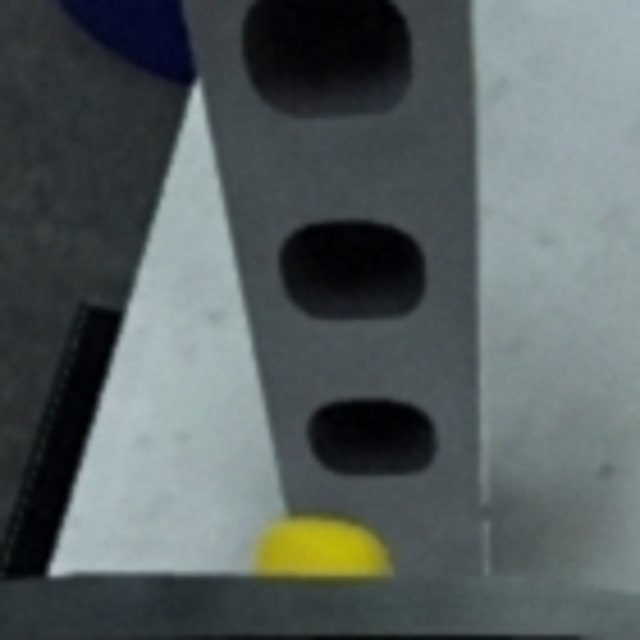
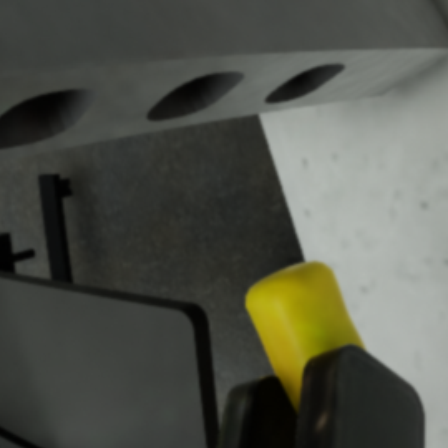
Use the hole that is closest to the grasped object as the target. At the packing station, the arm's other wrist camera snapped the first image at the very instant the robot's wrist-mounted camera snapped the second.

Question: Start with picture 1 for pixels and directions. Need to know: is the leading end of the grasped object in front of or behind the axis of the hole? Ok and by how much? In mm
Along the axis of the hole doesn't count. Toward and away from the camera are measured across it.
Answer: behind, 3.3 mm
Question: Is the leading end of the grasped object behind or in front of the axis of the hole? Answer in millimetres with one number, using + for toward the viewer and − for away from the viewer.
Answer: -3.3
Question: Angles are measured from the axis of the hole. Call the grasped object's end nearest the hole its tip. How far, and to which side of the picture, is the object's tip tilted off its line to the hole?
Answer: 3° to the right
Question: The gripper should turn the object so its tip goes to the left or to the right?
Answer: So the tip goes to the left.
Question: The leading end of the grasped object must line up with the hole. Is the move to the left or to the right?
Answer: right
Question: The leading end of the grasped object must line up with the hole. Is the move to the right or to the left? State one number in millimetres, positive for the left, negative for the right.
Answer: -1.5
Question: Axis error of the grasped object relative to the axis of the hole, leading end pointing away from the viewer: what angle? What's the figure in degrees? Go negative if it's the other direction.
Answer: -4
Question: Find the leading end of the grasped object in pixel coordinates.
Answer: (327, 540)
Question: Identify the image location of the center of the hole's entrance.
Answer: (352, 274)
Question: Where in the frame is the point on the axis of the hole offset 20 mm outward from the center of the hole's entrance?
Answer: (347, 436)
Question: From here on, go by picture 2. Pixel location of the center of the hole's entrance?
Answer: (195, 96)
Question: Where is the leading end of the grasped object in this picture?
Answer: (281, 271)
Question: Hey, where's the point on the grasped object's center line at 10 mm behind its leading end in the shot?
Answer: (307, 330)
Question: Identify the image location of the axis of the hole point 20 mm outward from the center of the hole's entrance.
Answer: (248, 213)
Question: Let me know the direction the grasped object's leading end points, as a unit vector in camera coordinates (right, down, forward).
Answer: [-0.41, -0.91, 0.00]
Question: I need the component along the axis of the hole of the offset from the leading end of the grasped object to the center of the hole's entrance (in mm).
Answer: 29.7 mm
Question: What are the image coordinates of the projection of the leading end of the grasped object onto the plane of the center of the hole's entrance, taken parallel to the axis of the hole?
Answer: (203, 100)
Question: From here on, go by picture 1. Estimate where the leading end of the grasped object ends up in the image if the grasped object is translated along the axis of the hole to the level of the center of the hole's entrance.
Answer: (336, 296)
